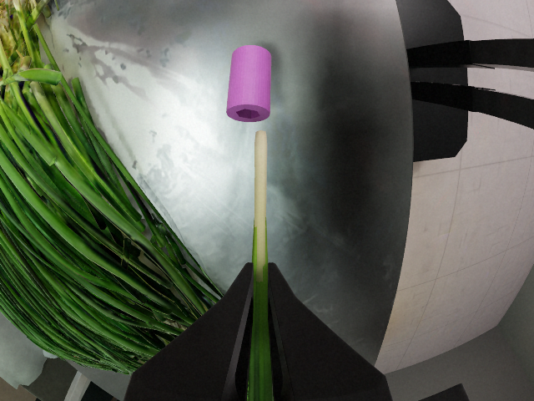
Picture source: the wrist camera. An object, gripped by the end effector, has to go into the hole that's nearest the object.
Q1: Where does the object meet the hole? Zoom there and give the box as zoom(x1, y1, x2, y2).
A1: zoom(220, 80, 330, 190)
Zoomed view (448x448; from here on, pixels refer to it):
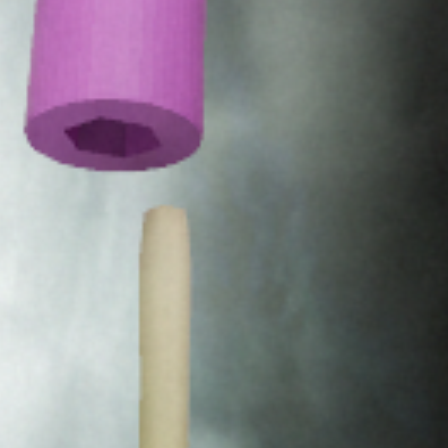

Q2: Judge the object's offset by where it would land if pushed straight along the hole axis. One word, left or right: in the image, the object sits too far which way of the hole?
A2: right

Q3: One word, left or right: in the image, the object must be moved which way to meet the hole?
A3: left

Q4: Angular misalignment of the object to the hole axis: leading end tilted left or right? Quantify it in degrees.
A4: left, 1°

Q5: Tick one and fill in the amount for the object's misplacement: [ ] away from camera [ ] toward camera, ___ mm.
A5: Away from camera, 9.7 mm

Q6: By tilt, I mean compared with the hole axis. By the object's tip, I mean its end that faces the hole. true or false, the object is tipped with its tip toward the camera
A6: false
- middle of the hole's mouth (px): [113, 138]
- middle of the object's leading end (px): [166, 207]
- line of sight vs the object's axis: 61°
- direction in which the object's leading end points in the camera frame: [0.00, -0.98, 0.22]
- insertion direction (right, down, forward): [0.02, -1.00, 0.08]
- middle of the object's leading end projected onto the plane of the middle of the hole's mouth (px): [167, 170]
